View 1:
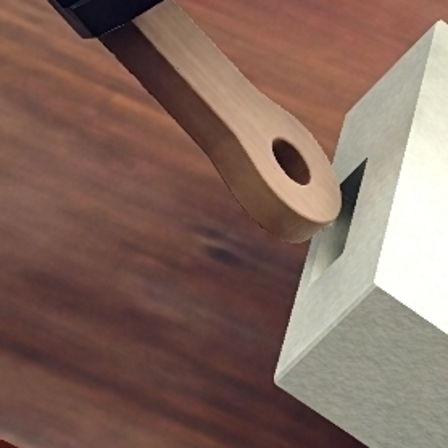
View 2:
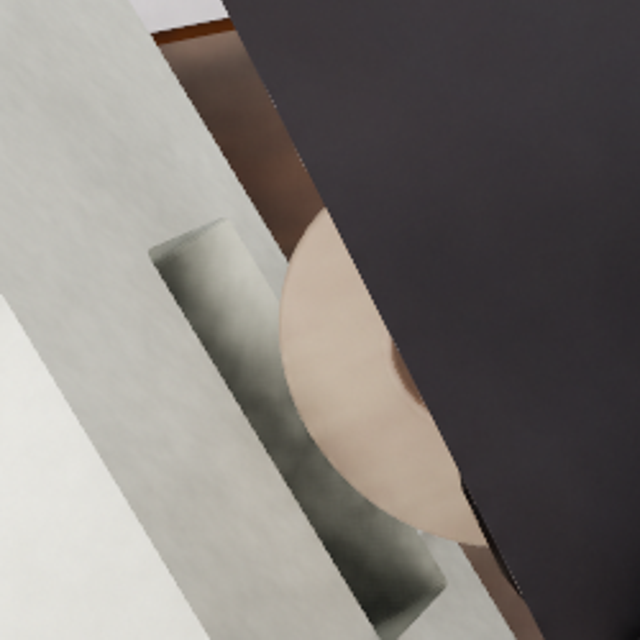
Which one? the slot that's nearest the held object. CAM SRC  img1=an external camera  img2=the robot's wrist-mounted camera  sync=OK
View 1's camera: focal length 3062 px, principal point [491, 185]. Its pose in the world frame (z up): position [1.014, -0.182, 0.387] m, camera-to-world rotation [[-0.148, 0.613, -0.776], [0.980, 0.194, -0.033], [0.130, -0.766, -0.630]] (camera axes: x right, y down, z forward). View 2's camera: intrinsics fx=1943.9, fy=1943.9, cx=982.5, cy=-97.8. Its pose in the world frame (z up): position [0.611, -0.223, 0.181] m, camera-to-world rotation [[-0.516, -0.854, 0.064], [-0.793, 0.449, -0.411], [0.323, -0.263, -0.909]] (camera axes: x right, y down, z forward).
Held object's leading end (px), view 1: [325, 222]
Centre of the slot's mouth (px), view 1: [338, 220]
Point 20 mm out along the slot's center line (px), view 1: [245, 155]
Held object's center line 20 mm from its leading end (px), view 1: [248, 139]
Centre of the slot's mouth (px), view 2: [303, 423]
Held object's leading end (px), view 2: [331, 401]
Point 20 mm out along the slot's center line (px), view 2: [564, 265]
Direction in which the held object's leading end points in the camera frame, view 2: [-0.88, 0.40, 0.27]
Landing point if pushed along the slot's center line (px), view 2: [313, 412]
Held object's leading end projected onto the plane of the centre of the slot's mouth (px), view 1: [332, 227]

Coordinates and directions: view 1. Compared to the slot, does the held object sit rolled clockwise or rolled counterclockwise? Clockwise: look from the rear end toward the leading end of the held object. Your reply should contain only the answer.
Counterclockwise

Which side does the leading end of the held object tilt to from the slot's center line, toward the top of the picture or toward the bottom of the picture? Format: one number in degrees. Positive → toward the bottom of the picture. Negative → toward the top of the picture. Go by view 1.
11.8

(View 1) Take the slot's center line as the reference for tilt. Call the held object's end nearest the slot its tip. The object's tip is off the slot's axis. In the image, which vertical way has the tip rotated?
Down

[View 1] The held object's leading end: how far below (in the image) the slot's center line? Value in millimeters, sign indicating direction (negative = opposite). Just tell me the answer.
1.5

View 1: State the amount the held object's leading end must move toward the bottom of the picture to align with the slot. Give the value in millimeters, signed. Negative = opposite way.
-1.5

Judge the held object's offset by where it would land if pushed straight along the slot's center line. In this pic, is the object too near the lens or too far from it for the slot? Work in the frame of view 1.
Too far

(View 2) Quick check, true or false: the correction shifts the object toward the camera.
True

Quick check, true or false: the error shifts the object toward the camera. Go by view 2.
False
